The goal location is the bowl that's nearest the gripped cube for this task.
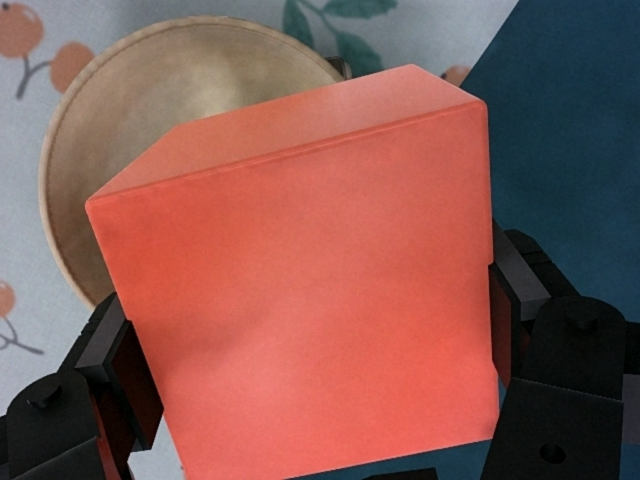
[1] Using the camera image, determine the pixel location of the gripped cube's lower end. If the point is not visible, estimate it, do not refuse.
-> (314, 213)
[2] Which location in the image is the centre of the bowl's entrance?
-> (216, 205)
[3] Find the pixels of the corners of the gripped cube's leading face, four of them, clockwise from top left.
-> (169, 107), (415, 63), (436, 302), (232, 333)
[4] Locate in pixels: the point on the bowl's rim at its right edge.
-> (386, 205)
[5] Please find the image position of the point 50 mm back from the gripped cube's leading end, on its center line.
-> (314, 291)
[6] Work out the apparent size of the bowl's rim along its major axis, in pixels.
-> 344 px
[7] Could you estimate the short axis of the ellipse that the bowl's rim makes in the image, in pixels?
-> 329 px
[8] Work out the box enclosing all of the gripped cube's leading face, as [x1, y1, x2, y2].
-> [169, 63, 436, 333]
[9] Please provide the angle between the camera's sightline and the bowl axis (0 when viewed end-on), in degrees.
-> 14°
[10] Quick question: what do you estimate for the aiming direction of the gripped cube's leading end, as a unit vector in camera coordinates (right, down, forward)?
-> [-0.01, -0.40, 0.91]
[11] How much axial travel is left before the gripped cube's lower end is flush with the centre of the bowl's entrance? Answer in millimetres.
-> Can't tell exactly from nearly end-on: about 6 to 24 mm. A look from the side would settle it.
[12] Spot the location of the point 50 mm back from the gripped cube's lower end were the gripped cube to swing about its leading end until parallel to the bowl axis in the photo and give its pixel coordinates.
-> (312, 252)
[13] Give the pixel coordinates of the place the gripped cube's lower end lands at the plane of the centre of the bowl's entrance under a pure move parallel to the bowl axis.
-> (314, 207)
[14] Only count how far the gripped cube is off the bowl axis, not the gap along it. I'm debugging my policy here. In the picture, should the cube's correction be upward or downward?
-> Upward
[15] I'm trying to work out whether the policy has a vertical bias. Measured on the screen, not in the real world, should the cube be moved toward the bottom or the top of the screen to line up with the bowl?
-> Top
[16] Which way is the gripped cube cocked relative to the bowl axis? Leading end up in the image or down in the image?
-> up
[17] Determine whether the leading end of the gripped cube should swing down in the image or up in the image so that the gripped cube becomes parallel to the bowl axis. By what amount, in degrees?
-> down, 11°
